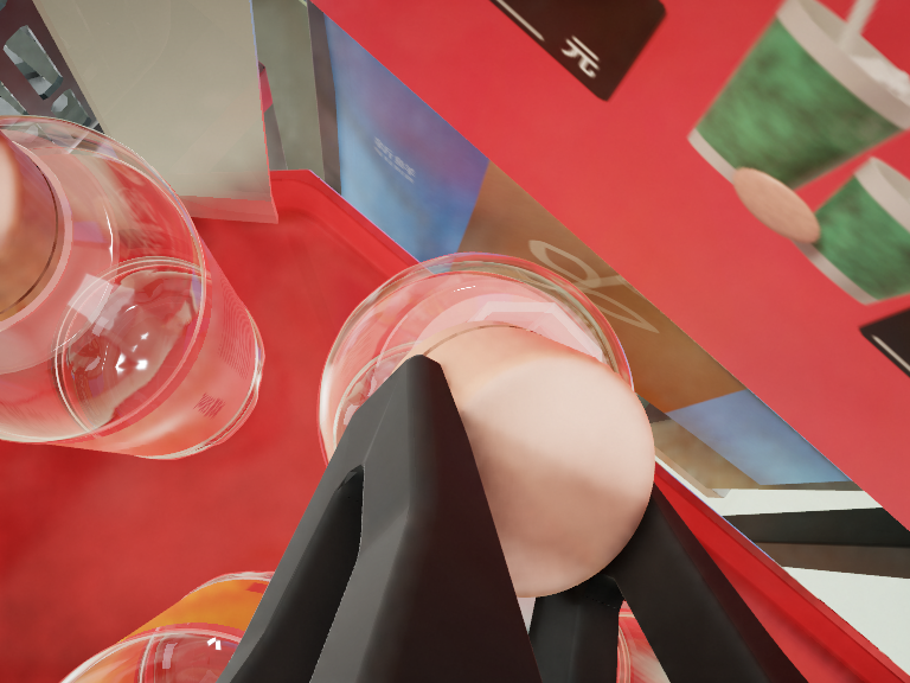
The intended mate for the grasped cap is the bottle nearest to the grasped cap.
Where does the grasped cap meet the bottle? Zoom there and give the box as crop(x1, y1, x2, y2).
crop(300, 150, 790, 640)
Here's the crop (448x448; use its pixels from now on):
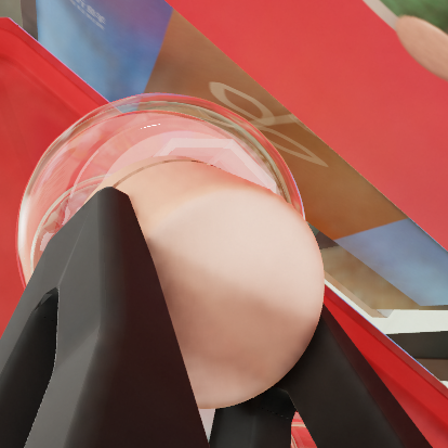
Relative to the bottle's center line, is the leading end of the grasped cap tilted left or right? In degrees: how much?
16° left
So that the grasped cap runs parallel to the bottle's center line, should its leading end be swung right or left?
right
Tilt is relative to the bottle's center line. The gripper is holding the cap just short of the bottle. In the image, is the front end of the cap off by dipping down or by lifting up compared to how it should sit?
up
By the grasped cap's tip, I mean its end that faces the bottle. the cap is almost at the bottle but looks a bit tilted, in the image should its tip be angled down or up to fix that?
its tip should be angled down.
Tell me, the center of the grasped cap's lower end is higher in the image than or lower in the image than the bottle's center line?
lower
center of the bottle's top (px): (202, 212)
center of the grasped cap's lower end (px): (164, 259)
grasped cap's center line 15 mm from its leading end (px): (209, 288)
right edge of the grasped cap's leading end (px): (257, 252)
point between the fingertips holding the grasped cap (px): (183, 262)
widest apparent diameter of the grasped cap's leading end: 210 px
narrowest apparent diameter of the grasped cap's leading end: 187 px
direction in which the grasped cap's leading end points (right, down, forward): [-0.36, -0.17, 0.92]
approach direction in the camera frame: [-0.09, 0.13, 0.99]
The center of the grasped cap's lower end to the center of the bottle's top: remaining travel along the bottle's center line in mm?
Unclear from nearly end-on: about 1 to 17 mm. A side view would help.
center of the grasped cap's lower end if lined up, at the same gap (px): (211, 207)
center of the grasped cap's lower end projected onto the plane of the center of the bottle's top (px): (158, 261)
